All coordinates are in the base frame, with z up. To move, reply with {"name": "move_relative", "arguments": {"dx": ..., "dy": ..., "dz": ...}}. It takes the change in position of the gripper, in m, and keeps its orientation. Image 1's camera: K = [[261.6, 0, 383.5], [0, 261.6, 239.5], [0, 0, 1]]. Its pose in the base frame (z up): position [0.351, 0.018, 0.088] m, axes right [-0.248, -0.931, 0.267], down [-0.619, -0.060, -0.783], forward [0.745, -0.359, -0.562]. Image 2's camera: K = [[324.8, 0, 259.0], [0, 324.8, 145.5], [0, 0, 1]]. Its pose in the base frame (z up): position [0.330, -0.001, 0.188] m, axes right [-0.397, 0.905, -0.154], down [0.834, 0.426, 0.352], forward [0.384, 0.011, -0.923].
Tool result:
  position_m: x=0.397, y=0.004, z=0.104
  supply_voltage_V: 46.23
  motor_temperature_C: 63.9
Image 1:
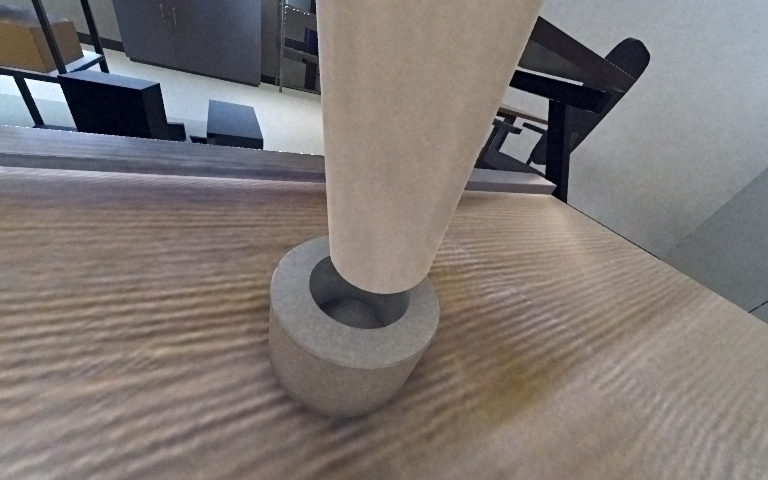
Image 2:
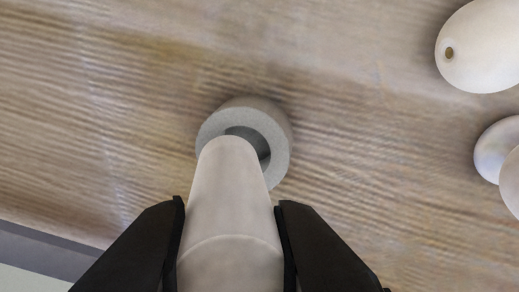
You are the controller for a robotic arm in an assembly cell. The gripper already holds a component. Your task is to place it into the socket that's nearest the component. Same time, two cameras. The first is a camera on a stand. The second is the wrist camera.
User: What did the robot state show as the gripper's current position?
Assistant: x=0.397, y=0.004, z=0.104
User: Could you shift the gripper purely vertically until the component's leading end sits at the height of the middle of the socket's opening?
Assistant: {"name": "move_relative", "arguments": {"dx": 0.000, "dy": 0.000, "dz": -0.013}}
